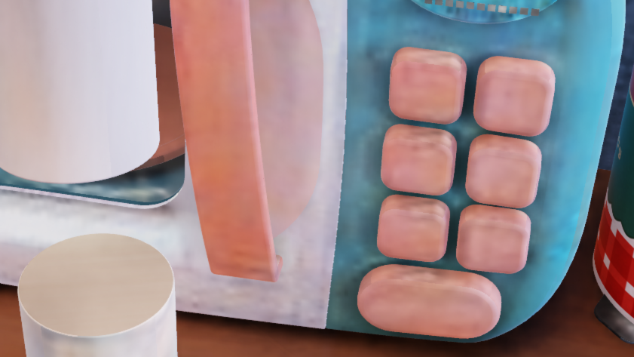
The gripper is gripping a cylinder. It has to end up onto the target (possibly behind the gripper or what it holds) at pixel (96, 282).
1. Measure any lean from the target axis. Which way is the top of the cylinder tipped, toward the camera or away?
away

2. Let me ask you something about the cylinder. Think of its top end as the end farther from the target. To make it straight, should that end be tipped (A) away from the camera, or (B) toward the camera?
B

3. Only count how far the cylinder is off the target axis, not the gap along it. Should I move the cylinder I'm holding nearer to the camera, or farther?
I should move it nearer.

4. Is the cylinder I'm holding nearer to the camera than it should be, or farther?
It's farther than it should be.

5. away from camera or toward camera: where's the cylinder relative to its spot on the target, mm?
away from camera, 4.2 mm

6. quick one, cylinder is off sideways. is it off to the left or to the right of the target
to the left

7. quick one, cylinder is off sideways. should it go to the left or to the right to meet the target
to the right
